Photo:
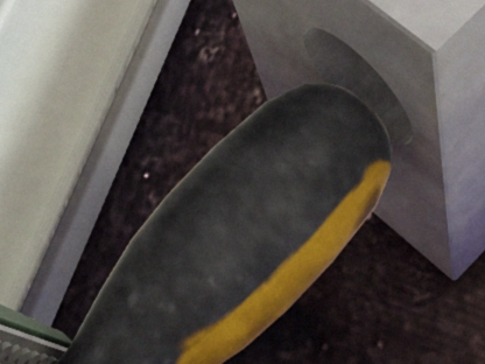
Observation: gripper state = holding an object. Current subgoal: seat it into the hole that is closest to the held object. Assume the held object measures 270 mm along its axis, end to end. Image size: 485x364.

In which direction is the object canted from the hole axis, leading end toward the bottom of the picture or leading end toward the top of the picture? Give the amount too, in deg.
Up, 3 degrees

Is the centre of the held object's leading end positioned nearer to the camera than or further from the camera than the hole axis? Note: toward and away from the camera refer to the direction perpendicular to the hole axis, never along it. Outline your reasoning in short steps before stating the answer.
Leading end at (365, 108), hole at (357, 87)
Gap along the axis ≈ 0.7 mm
Pushed straight in, it lands at (367, 105)
Its miss has a component of 5.1 px further from the camera
Scale that way ≈ 1.45 px/mm
Offset = 5.1 / 1.45 = 3.5 mm
=> Further
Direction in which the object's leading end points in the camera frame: [0.66, -0.69, 0.28]
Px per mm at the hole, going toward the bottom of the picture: 5.0
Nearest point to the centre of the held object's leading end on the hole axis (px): (354, 89)
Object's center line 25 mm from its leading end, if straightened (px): (276, 192)
